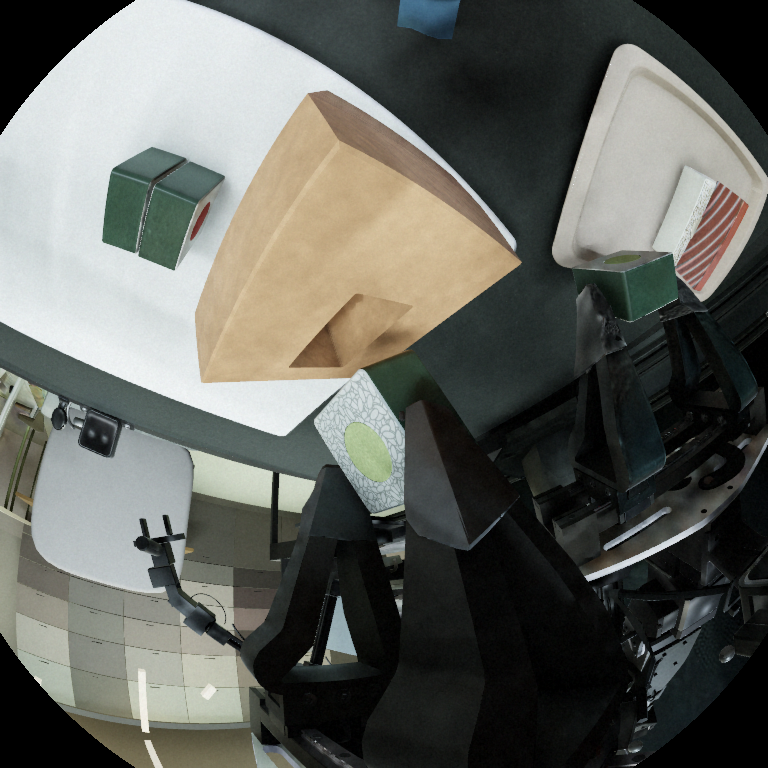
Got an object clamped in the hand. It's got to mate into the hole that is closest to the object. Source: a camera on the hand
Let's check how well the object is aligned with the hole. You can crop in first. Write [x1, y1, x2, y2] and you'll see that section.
[200, 230, 500, 530]
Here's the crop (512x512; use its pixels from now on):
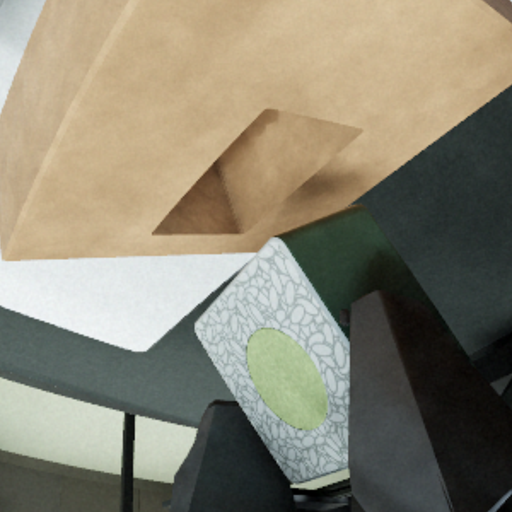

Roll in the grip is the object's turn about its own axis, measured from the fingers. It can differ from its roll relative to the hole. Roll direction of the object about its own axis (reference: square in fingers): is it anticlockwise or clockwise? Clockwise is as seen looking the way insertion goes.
anticlockwise

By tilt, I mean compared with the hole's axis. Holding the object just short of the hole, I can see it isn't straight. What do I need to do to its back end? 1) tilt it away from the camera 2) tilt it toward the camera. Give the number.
2

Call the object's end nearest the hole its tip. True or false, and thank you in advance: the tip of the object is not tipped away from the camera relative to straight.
True

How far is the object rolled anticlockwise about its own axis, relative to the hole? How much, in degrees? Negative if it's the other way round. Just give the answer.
+9

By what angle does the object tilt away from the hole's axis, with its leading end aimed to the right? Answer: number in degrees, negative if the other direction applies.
-13

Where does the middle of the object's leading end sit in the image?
[269, 266]

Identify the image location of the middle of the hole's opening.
[252, 183]

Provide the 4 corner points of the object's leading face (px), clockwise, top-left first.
[273, 232], [362, 197], [267, 289], [190, 326]

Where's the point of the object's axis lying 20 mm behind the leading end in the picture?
[330, 361]

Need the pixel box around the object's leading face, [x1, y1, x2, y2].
[190, 197, 362, 326]

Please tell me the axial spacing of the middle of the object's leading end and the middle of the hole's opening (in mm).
16.8 mm

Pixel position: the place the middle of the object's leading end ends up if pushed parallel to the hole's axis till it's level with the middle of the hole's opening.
[242, 187]

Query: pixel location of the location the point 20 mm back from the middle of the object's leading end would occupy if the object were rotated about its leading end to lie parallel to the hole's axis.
[307, 372]
